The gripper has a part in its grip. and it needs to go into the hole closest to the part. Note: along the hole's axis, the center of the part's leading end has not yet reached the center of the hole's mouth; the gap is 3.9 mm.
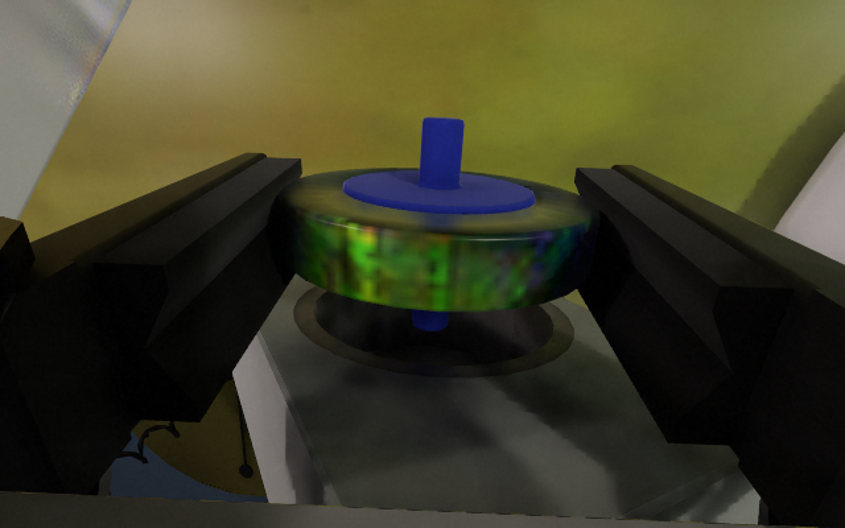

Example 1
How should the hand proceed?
Tilt the part's tail end 4.3° farther from the camera, pivoting on its leading end. Move the part 0.6 mm right and 19.6 mm farther from the camera. Then guide it straight in.

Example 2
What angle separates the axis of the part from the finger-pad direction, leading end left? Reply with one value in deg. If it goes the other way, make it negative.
1.5

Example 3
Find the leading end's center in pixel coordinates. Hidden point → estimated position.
(429, 324)

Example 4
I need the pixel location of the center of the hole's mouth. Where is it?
(433, 308)

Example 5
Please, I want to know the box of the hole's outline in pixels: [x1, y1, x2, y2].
[314, 273, 553, 365]

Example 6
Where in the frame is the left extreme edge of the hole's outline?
(317, 298)

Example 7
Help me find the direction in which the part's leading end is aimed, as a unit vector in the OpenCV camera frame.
[-0.05, 0.94, 0.34]

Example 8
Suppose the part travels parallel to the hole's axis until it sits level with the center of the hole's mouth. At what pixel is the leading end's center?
(428, 340)

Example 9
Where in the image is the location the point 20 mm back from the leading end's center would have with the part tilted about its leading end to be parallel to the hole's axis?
(436, 235)
